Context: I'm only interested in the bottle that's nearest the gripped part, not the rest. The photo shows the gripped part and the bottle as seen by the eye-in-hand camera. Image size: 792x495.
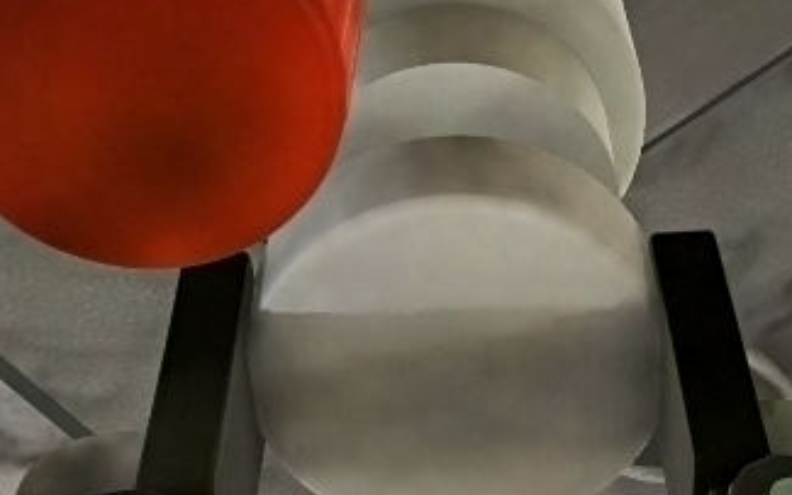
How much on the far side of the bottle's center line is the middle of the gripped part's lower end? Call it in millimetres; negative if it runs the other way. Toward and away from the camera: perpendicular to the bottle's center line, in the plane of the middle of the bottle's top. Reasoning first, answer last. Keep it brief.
Leading end at (458, 311), bottle at (457, 212)
Gap along the axis ≈ 17.0 mm
Pushed straight on, it lands at (457, 235)
Its miss has a component of 22.4 px away from the camera
Scale that way ≈ 6.88 px/mm
Offset = 22.4 / 6.88 = 3.3 mm
Answer: 3.3
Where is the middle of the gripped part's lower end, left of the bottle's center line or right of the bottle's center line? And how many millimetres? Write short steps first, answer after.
Leading end at (458, 311), bottle at (457, 212)
Gap along the axis ≈ 17.0 mm
Pushed straight on, it lands at (457, 235)
Its miss has a component of 0.0 px right
Scale that way ≈ 8.02 px/mm
Offset = 0.0 / 8.02 = 0.0 mm
Answer: 0.0 mm
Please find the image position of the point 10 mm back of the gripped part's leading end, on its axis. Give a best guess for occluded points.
(460, 362)
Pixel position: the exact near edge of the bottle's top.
(455, 61)
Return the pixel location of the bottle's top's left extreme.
(291, 214)
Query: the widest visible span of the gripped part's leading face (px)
405 px
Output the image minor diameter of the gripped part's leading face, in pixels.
332 px
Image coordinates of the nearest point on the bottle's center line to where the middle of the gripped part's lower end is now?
(458, 288)
